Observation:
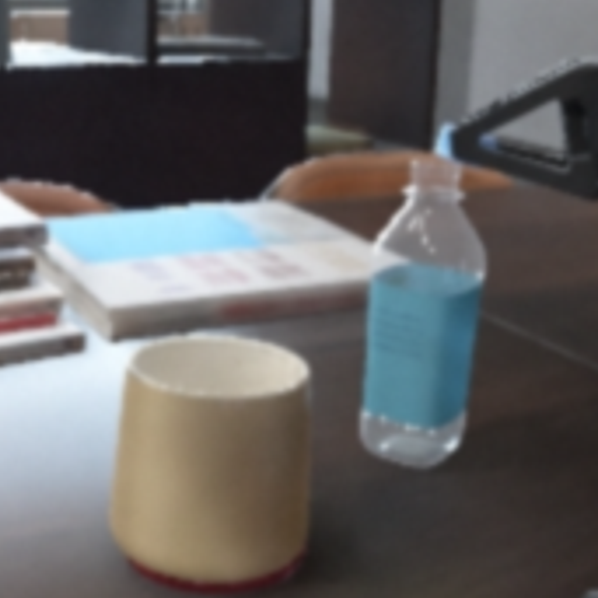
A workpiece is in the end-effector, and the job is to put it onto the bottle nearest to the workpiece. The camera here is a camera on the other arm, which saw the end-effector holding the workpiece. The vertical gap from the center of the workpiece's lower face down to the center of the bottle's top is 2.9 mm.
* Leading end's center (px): x=463, y=160
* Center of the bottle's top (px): x=436, y=162
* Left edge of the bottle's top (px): x=411, y=160
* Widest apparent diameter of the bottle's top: 50 px
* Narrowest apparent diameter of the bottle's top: 8 px
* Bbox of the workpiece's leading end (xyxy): [435, 151, 491, 170]
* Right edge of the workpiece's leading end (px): x=491, y=168
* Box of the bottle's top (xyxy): [411, 158, 461, 167]
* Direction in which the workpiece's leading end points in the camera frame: [-0.22, 0.90, 0.38]
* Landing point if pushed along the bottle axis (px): x=463, y=166

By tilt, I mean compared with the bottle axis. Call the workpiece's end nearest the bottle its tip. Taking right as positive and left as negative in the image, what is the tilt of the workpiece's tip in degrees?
-11°

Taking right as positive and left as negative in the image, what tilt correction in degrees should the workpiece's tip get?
11°
